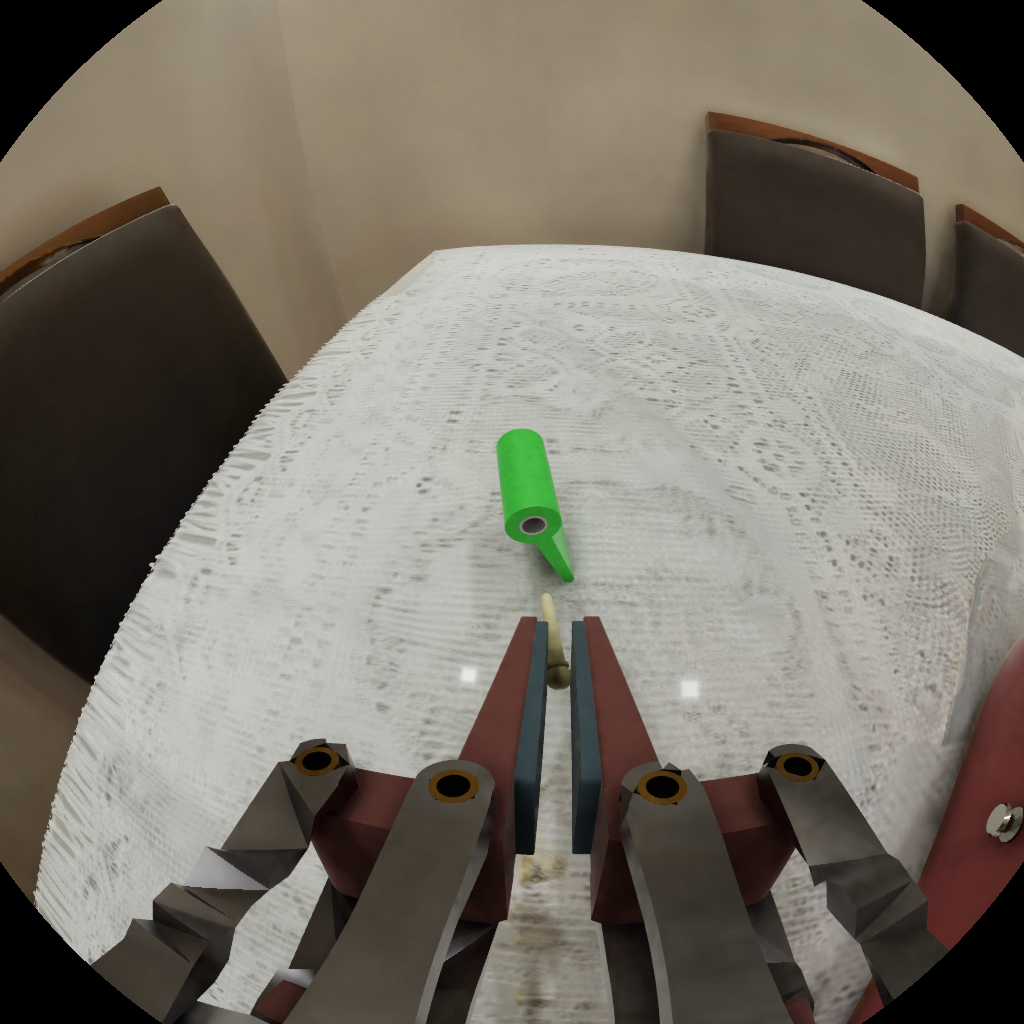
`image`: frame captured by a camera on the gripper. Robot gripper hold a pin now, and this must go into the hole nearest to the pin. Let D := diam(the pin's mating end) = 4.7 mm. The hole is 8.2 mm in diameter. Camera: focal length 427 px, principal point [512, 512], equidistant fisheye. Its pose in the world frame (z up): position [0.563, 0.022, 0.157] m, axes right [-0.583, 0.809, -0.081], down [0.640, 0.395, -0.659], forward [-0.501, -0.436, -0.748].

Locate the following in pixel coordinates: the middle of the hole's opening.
[533, 525]
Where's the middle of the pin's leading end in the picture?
[545, 595]
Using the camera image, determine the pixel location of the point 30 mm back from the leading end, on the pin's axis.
[561, 688]
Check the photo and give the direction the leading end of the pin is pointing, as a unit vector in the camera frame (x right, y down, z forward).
[-0.10, -0.74, 0.67]
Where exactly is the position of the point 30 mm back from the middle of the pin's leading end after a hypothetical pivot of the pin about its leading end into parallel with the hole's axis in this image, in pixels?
[560, 688]
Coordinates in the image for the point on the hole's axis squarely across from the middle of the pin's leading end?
[545, 599]
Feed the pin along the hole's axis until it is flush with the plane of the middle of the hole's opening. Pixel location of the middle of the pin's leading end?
[533, 521]
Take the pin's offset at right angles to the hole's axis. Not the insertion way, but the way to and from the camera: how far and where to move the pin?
2 mm farther from the camera
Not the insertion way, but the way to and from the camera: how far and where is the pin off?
2 mm too close to the camera
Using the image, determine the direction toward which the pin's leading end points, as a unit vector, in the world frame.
[-0.75, -0.66, -0.01]
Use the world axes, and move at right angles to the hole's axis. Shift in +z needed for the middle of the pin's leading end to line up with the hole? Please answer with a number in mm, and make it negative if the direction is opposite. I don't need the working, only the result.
-2
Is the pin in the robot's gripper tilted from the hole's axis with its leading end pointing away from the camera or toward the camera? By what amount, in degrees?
0°
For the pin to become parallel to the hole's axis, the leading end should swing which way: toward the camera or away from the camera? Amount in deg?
0°
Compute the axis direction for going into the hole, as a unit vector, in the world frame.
[-0.75, -0.66, 0.00]
